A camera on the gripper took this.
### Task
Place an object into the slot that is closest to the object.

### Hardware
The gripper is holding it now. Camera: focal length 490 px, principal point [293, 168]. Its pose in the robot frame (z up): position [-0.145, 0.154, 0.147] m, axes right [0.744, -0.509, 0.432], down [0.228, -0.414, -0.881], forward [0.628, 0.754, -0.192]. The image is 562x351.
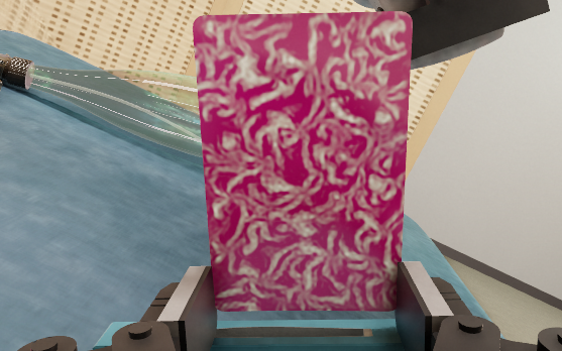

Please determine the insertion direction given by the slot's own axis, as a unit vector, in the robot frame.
[0.37, -0.26, -0.89]

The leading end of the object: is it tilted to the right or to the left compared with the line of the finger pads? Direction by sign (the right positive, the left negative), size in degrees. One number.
-1

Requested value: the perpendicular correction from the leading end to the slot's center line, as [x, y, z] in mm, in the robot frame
[-10.7, 5.6, -6.1]

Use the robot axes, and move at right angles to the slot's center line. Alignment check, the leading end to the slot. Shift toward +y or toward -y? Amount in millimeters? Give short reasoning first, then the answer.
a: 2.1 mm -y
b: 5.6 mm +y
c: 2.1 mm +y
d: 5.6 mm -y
Move to the right ≈ -13.5 mm, along [0.75, -0.47, 0.46]
Move away from the viewer ≈ -0.9 mm, along [0.54, 0.84, -0.02]
y: -13.5 × -0.47 + -0.9 × 0.84 = 5.6 mm
Answer: b

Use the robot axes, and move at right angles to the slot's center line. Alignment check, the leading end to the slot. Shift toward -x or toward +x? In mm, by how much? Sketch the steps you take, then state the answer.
Move to the right ≈ -13.5 mm, along [0.75, -0.47, 0.46]
Move away from the viewer ≈ -0.9 mm, along [0.54, 0.84, -0.02]
x: -13.5 × 0.75 + -0.9 × 0.54 = -10.6 mm
Answer: 10.6 mm -x

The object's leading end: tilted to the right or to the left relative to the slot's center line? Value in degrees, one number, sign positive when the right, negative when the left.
0

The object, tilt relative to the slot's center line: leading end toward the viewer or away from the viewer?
away

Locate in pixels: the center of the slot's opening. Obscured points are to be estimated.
[263, 331]

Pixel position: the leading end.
[306, 310]

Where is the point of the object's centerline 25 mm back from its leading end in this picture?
[305, 236]

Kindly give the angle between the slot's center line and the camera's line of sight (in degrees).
60

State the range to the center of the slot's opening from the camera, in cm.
16.0 cm

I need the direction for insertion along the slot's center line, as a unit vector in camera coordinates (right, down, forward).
[0.03, 0.98, 0.21]

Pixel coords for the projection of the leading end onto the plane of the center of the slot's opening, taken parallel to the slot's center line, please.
[306, 328]

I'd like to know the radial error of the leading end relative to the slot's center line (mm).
13.5
